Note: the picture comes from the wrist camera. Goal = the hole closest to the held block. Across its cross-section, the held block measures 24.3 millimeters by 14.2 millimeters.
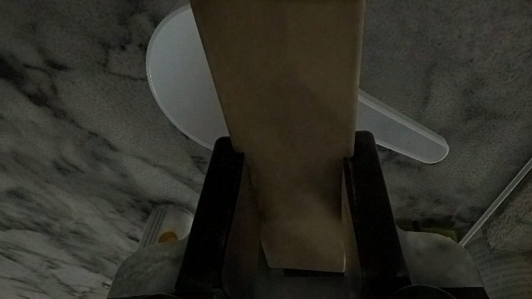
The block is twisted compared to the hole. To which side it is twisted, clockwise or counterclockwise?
Clockwise
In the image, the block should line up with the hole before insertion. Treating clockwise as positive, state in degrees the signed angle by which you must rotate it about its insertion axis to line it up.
-5°
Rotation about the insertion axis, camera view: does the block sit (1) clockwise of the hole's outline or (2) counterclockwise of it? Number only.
1
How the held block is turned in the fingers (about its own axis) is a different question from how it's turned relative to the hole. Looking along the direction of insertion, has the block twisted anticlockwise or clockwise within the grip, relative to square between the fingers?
clockwise
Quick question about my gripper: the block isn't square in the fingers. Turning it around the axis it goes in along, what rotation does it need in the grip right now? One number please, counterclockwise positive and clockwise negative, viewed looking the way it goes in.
8°
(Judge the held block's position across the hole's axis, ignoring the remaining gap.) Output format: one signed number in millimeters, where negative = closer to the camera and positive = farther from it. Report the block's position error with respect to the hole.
-1.6
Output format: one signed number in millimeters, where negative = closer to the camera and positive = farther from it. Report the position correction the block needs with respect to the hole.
1.6
